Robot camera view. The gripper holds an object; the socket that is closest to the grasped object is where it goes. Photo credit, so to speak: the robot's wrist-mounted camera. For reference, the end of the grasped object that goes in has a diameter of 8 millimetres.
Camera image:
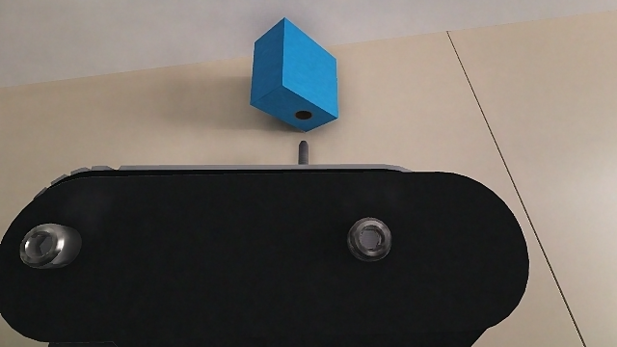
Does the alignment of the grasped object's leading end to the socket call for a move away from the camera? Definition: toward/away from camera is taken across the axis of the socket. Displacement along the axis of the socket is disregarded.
No
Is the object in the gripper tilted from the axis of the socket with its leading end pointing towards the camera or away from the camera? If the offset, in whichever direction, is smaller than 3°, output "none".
Away
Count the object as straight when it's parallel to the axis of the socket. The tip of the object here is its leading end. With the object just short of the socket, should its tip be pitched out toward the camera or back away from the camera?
Out toward the camera
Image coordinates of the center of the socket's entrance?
(303, 115)
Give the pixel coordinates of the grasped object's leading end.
(303, 142)
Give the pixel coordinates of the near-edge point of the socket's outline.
(303, 110)
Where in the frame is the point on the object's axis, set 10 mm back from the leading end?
(303, 152)
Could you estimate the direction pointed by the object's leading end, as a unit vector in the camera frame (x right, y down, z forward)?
[0.00, -0.84, 0.54]
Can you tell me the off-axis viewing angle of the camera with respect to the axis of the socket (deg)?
60
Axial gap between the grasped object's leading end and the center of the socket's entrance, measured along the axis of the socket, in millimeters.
22.9 mm
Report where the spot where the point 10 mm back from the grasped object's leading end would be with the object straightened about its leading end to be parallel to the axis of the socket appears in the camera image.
(303, 153)
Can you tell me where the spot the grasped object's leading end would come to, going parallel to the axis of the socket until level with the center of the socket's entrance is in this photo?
(303, 117)
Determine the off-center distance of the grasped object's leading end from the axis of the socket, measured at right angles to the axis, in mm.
2.9
